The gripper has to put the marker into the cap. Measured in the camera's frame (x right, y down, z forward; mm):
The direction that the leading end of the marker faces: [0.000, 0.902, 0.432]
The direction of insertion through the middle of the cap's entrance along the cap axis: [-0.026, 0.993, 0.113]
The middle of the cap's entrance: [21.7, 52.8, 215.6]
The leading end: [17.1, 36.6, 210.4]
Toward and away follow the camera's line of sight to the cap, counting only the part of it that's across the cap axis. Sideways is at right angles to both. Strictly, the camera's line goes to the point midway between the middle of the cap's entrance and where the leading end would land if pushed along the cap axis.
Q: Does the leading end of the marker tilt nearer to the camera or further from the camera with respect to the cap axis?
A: further
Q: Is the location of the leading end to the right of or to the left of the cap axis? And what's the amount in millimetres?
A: 4.7 mm left
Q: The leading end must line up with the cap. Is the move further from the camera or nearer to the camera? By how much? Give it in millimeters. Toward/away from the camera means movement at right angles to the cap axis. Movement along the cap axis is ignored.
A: 3.9 mm further
